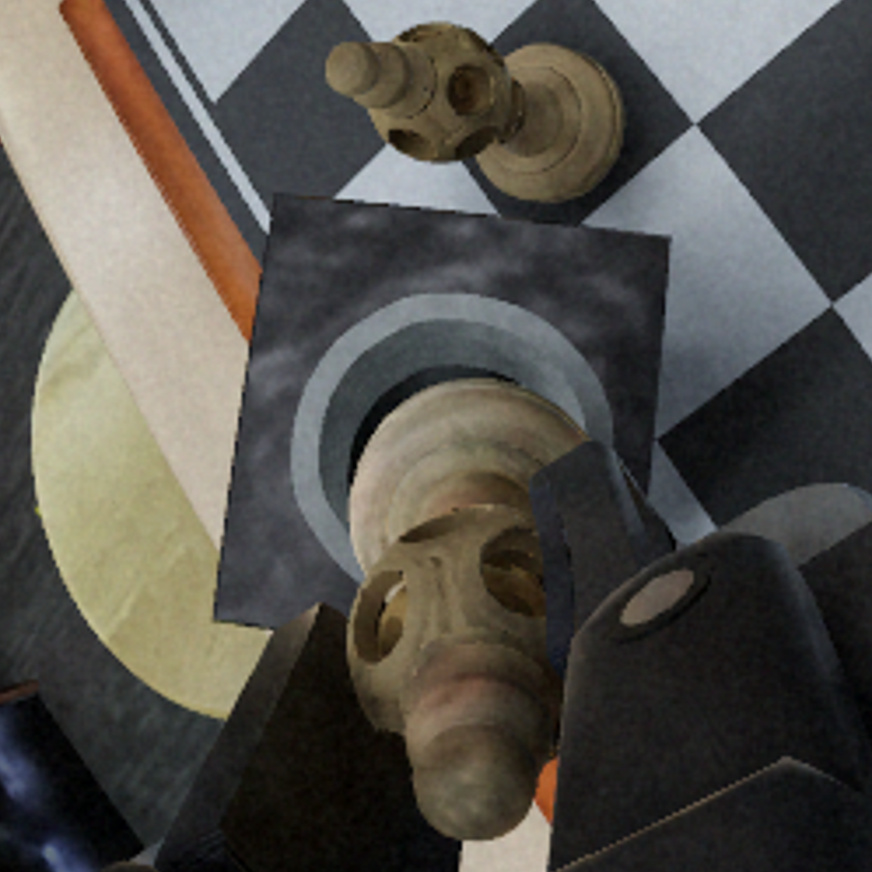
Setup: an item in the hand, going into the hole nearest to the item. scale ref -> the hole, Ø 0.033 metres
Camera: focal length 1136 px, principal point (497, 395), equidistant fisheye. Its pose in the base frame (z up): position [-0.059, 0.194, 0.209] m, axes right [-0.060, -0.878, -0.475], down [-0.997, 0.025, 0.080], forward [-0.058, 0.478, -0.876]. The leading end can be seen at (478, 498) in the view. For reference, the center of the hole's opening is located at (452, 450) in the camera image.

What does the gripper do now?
Tilt the item's tail end 21° toward the top of the picture, pivoting on its leading end. Shift the item 3 mm to the left and 6 mm toward the top of the picture. Then push it straight in.

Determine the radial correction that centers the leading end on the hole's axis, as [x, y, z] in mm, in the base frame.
[6.4, 3.2, 0.2]

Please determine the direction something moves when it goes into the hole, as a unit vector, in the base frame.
[-0.22, 0.49, -0.85]

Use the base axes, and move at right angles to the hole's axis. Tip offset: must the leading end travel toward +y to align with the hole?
Yes
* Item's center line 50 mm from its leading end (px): (474, 687)
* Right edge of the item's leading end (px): (603, 497)
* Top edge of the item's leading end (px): (478, 375)
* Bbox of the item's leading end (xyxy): [356, 377, 602, 611]
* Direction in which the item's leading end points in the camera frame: [-0.01, -0.20, 0.98]
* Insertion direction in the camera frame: [-0.01, 0.16, 0.99]

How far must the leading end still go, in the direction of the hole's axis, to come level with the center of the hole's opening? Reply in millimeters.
Can't tell exactly from nearly end-on: probably 0 to 12 mm. A look from the side would help.
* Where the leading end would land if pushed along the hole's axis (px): (479, 501)
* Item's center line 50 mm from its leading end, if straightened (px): (475, 448)
